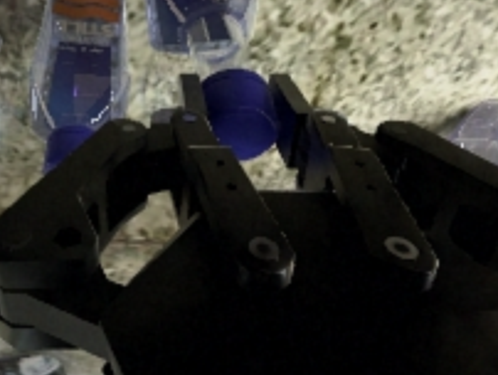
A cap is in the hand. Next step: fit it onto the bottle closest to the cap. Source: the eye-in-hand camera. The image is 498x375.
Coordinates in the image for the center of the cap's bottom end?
[231, 98]
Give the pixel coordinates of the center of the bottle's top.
[222, 62]
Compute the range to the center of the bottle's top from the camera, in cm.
18.2 cm
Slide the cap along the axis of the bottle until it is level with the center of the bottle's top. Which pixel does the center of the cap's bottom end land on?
[224, 74]
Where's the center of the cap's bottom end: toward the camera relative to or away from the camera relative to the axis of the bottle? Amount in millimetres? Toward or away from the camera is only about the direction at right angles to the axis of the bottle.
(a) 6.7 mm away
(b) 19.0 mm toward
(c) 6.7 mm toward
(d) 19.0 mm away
a
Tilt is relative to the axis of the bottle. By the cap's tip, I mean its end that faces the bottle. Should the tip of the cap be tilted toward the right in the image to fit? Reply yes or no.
no
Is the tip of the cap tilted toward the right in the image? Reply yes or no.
yes
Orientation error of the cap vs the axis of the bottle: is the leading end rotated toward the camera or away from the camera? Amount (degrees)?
0°
